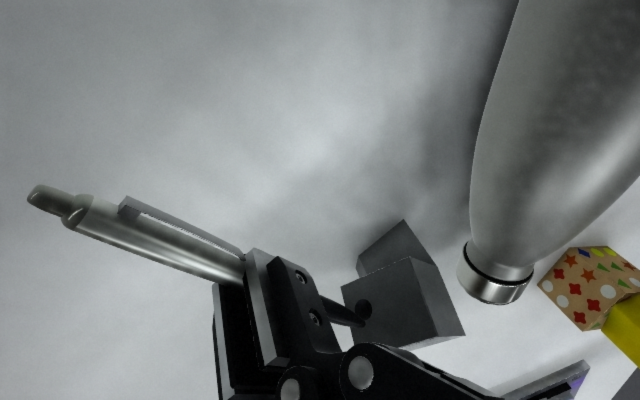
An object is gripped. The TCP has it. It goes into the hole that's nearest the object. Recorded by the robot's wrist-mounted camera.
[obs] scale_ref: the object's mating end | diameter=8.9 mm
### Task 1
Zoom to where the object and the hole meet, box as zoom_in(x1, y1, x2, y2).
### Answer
zoom_in(310, 290, 410, 390)
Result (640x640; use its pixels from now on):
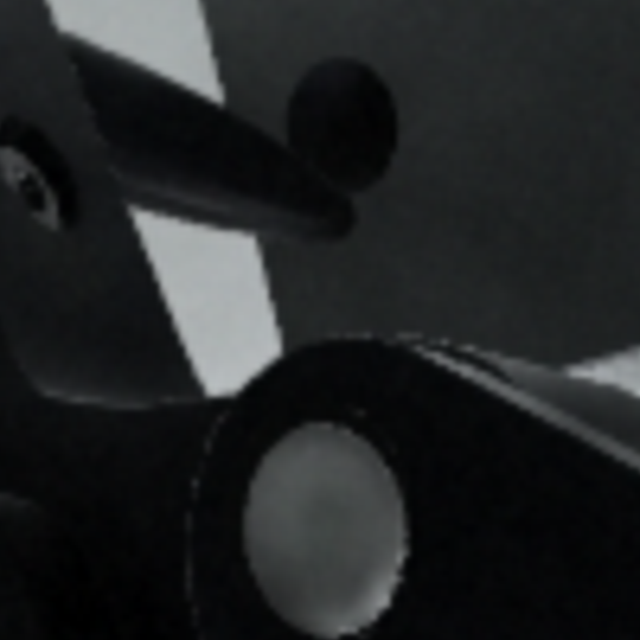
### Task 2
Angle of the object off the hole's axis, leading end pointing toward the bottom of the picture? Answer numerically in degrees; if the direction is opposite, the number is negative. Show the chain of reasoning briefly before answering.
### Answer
Leading end at (339, 217)
20 mm back along its center line: (196, 160)
If it were straight, that would be at (184, 214)
The difference has a component of 55.1 px toward the top of the picture
At about 15.31 px/mm, that's 55.1 / 15.31 = 3.6 mm
Its back end leans asin(3.6 / 20) = 10° that way, so its leading end points toward the bottom of the picture
Final answer: +10
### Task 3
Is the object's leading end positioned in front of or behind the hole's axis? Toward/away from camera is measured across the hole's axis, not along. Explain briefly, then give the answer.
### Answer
Leading end at (339, 217), hole at (340, 125)
Gap along the axis ≈ 3.5 mm
Pushed straight in, it lands at (363, 218)
Its miss has a component of 22.3 px toward the viewer
Scale that way ≈ 10.91 px/mm
Offset = 22.3 / 10.91 = 2.0 mm
Final answer: in front
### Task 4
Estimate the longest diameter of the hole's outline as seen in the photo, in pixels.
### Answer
138
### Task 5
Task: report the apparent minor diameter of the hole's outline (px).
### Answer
111
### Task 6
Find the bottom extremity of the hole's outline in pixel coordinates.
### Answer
(340, 195)
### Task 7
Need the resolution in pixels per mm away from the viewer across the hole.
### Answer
10.7
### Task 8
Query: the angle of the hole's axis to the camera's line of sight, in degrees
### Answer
32
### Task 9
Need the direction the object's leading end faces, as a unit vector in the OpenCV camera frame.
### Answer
[0.59, 0.46, 0.66]
